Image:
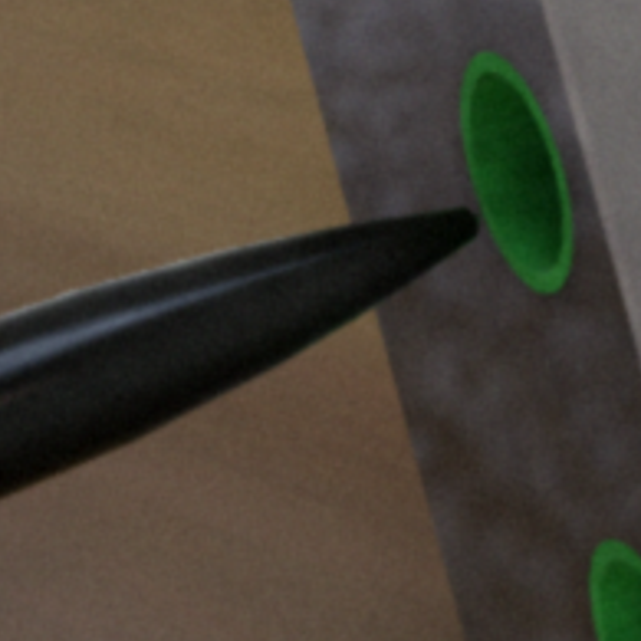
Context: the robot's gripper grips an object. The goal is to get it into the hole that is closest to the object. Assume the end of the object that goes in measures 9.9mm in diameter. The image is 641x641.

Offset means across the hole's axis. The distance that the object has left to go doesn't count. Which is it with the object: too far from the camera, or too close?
Too far from the camera, 4.3 mm.

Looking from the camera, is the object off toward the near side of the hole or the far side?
Far side

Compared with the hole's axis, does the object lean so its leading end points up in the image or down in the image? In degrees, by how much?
Up, 5°
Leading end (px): [479, 218]
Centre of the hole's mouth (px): [514, 173]
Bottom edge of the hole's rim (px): [544, 273]
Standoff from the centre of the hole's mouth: 1.4 mm
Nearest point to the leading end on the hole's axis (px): [492, 179]
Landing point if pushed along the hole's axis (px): [500, 212]
